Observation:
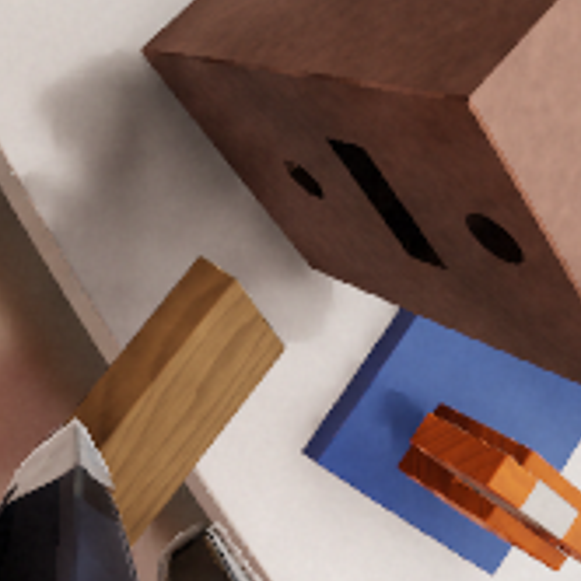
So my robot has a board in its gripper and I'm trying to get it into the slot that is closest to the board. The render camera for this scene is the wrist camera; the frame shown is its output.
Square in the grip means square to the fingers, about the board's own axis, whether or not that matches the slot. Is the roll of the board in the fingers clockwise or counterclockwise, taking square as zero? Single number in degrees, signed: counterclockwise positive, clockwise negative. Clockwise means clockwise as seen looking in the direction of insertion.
-27
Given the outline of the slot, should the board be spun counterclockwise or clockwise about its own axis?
counterclockwise
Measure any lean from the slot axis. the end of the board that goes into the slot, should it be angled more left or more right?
right
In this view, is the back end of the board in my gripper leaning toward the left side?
No
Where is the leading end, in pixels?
(246, 303)
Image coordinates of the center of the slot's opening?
(387, 205)
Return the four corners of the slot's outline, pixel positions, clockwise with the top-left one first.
(324, 137), (362, 146), (448, 271), (409, 256)
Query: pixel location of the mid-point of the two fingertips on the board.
(117, 505)
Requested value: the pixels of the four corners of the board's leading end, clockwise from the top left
(198, 252), (238, 278), (288, 348), (252, 325)
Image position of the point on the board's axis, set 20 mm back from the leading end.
(165, 405)
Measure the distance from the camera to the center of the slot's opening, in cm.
16.1 cm
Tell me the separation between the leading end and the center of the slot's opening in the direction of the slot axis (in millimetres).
26.8 mm
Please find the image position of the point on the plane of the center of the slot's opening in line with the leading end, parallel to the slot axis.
(358, 182)
